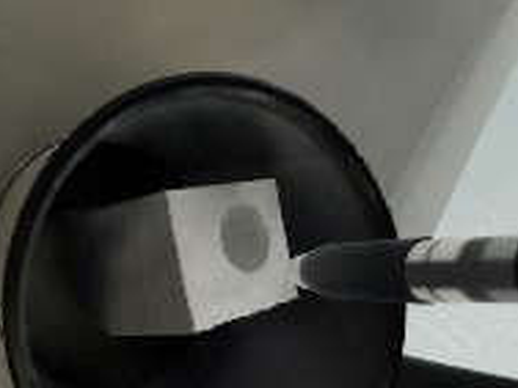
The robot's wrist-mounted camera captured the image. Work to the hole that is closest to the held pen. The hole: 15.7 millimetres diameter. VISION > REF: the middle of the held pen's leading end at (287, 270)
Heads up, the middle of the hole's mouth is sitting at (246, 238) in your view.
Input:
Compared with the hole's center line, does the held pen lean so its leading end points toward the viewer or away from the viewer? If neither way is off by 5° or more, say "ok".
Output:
away
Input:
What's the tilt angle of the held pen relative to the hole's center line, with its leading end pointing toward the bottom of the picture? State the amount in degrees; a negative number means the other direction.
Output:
-2
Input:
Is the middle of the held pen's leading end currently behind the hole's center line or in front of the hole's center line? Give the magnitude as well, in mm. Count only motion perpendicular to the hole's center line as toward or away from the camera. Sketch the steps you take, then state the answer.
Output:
Leading end at (287, 270), hole at (246, 238)
Gap along the axis ≈ 10.3 mm
Pushed straight in, it lands at (257, 274)
Its miss has a component of 6.0 px away from the viewer
Scale that way ≈ 3.05 px/mm
Offset = 6.0 / 3.05 = 2.0 mm
Answer: 2.0 mm behind
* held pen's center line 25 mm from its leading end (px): (343, 271)
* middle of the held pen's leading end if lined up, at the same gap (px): (275, 233)
